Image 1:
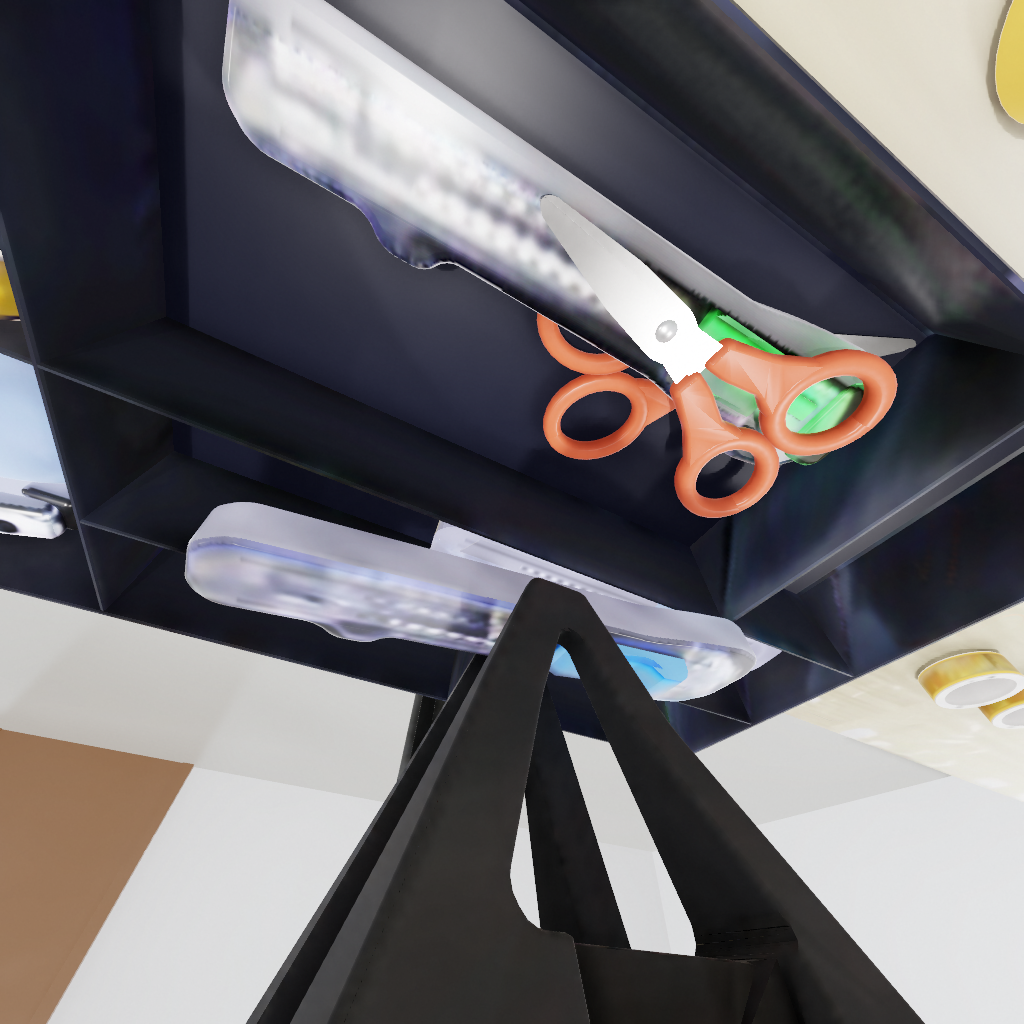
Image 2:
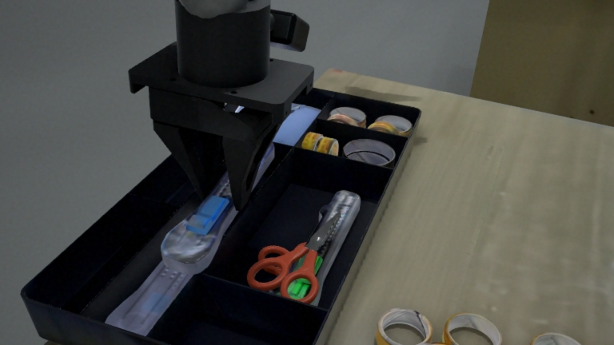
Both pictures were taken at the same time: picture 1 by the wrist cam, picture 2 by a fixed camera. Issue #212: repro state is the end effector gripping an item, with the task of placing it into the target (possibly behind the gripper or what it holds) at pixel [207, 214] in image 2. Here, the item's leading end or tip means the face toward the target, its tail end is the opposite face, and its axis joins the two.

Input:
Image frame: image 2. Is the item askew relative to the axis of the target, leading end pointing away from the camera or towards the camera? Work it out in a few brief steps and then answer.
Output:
Leading end at (222, 201)
10 mm back along its center line: (221, 191)
If it were straight, that would be at (222, 190)
The difference has a component of 0.7 px towards the camera
At about 0.79 px/mm, that's 0.7 / 0.79 = 0.9 mm
Its tail end leans asin(0.9 / 10) = 5° that way, so its leading end points away from the camera
So: Away

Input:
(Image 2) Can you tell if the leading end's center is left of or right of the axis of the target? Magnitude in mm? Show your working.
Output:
Leading end at (222, 201), target at (207, 214)
Gap along the axis ≈ 9.0 mm
Pushed straight in, it lands at (222, 211)
Its miss has a component of 15.5 px right
Scale that way ≈ 1.39 px/mm
Offset = 15.5 / 1.39 = 11.2 mm
So: Right, 11.2 mm

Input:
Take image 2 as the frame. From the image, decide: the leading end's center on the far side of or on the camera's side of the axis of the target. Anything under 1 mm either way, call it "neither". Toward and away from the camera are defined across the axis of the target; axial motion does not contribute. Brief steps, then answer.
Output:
Image 2: leading end at (222, 201), target at (207, 214)
Image 1: leading end at (517, 612), target at (526, 610)
Let g be the gap along the axis, d the offset away from image 2's camera, and s the offset to the right in image 2
s ≈ 11.2 mm
In image 2 it looks 8.7 mm out along the axis: 0.8 g + 0.59 d - 0.01 s = 8.7
In image 1 it looks -2.5 mm across the axis (right is positive): -1.0 d = -2.5
Solving: g = 9.2 mm, d = 2.5 mm
So: Far side
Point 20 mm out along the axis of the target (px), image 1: (527, 673)
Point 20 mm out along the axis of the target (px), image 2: (206, 191)
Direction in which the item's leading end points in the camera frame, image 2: [-0.03, 0.79, 0.62]
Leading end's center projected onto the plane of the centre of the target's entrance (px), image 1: (517, 586)
